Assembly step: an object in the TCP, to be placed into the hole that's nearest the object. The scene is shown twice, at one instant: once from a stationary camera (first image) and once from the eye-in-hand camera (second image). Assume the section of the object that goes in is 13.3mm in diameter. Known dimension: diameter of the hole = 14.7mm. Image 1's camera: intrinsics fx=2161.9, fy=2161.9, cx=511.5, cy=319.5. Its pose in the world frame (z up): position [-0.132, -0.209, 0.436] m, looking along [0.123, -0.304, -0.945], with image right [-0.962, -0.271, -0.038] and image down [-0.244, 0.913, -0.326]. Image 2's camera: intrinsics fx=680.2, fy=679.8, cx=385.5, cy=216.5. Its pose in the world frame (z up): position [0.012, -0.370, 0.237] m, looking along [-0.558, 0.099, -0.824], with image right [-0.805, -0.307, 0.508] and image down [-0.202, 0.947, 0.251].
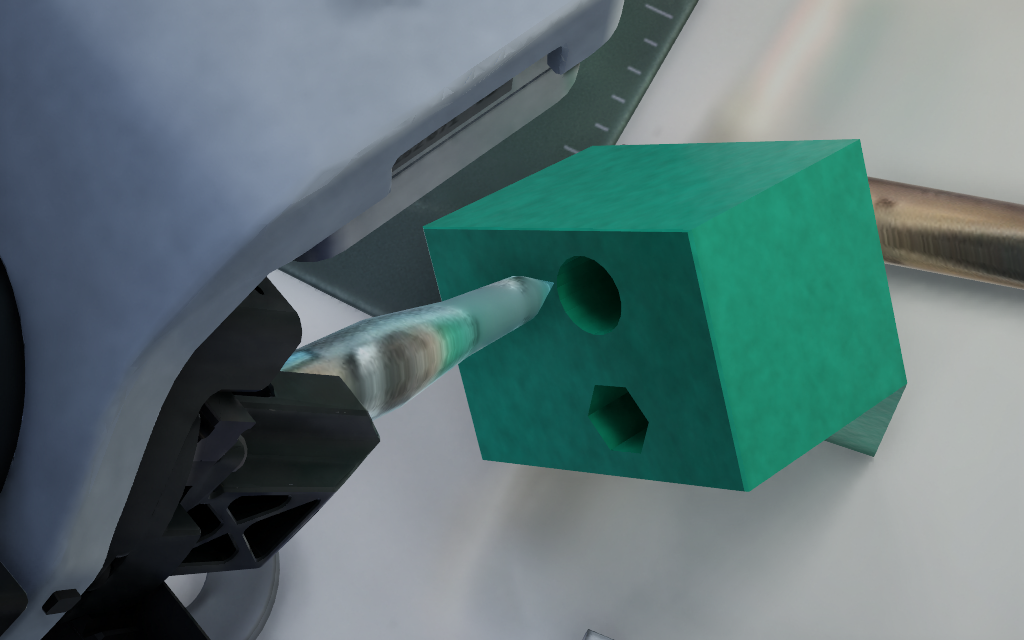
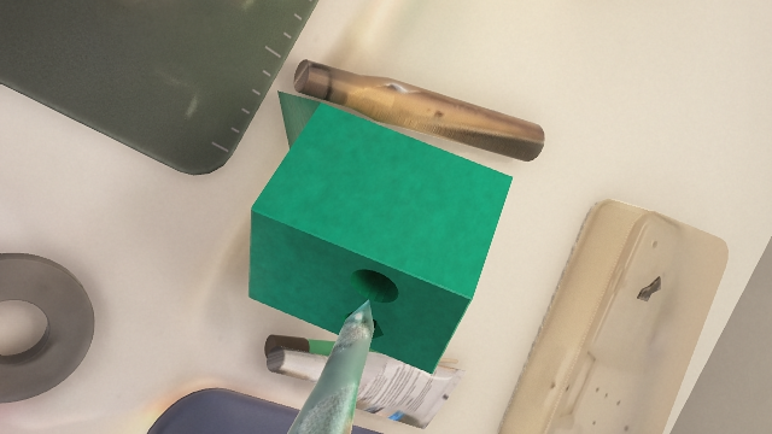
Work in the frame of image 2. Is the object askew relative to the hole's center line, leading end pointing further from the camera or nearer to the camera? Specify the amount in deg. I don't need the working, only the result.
4.0° further
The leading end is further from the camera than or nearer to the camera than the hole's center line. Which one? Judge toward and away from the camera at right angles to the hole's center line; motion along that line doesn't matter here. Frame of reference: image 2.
nearer
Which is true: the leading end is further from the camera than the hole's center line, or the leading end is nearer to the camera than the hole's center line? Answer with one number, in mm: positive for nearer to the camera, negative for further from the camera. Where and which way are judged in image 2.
+5.4
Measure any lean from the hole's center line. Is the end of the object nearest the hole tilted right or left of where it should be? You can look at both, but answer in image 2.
left
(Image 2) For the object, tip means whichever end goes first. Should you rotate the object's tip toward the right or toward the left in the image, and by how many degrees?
Toward the right, 3.9°
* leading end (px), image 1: x=554, y=282
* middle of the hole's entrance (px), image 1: x=588, y=295
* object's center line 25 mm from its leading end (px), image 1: x=459, y=327
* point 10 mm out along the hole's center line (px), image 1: x=550, y=316
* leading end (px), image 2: x=369, y=299
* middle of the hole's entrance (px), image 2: x=374, y=286
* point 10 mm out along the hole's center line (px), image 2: x=361, y=314
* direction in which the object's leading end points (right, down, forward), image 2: [0.26, -0.69, 0.68]
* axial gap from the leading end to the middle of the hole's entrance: 7.9 mm
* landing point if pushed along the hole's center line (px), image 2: x=379, y=277
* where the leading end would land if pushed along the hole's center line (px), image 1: x=584, y=266
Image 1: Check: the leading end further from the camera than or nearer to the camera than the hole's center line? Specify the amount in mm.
2.5 mm nearer
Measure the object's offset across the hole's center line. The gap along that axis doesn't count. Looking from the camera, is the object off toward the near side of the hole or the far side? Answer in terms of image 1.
Near side
